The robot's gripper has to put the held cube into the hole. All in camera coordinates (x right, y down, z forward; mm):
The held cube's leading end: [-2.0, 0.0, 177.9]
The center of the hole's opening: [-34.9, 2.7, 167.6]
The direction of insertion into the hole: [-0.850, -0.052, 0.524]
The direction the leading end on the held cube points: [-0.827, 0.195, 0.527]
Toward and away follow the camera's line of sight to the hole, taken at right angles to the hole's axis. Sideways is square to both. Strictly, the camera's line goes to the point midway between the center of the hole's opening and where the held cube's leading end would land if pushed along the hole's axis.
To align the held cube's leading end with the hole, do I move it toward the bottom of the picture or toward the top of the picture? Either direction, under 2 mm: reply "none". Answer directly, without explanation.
down

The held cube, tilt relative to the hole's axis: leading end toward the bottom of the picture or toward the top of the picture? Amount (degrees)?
14° down

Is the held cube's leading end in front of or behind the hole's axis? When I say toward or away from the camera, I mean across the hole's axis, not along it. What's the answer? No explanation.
behind

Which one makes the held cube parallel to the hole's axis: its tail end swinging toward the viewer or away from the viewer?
away
